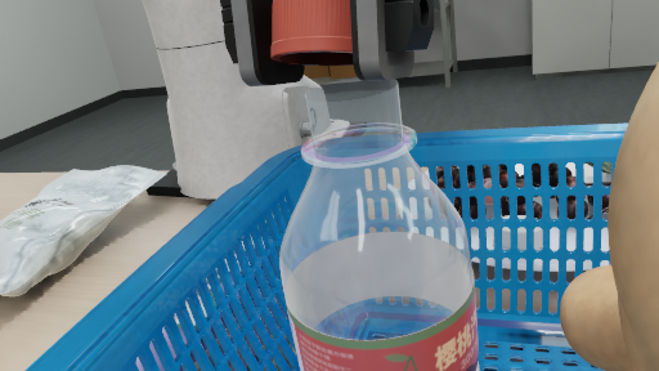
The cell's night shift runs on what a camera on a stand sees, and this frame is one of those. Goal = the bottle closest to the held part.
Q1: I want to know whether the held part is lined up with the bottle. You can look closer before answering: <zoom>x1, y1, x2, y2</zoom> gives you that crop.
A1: <zoom>210, 0, 490, 280</zoom>
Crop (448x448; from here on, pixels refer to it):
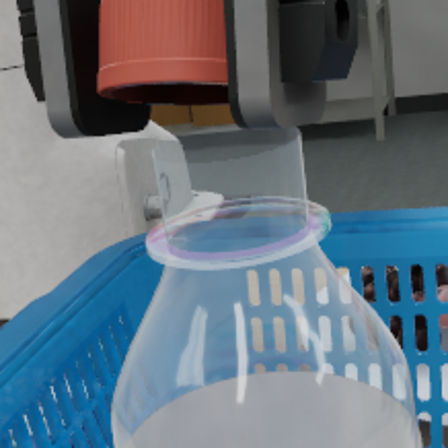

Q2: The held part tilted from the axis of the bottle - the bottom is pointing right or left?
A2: left

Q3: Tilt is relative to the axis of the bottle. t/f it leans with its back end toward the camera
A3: false

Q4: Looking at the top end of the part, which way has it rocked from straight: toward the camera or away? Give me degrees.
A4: Away from the camera, 18°

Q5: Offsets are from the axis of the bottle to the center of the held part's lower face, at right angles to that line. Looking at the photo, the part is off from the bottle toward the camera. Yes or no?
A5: No

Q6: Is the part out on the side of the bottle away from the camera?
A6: Yes

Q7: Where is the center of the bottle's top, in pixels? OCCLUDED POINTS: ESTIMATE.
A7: [236, 225]

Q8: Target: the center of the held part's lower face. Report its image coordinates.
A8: [185, 94]

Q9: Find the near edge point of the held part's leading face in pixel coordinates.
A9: [186, 81]

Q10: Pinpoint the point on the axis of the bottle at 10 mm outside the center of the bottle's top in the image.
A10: [228, 169]

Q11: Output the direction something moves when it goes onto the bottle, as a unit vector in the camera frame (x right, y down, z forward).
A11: [0.15, 0.91, 0.39]

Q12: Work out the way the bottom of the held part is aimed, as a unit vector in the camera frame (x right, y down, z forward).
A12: [-0.01, 1.00, 0.10]

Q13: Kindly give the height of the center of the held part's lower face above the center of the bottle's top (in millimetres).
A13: 22.7 mm

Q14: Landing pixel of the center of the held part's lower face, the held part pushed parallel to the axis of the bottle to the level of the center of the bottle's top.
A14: [205, 225]

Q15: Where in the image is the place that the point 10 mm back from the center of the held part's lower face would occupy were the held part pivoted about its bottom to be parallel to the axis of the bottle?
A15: [176, 32]
